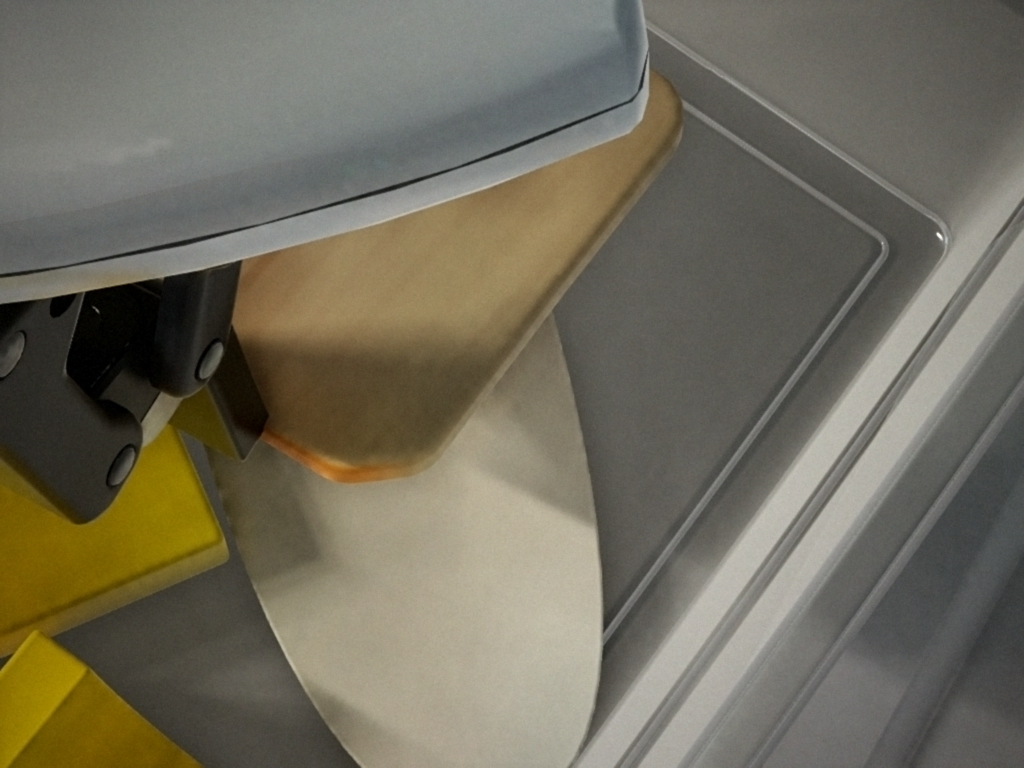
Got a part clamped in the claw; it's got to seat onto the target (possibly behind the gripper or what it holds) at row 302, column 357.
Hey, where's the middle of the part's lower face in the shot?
(369, 205)
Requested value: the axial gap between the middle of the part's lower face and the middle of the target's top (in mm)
30.2 mm
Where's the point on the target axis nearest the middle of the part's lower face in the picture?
(349, 234)
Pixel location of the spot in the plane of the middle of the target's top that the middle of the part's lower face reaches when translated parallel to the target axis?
(376, 275)
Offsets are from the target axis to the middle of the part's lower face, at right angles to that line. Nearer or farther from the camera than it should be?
farther
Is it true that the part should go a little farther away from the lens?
No
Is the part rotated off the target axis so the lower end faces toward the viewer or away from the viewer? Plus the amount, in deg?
Toward, 1°
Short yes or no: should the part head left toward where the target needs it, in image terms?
Yes
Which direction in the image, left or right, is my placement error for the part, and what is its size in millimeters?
Right, 3.2 mm
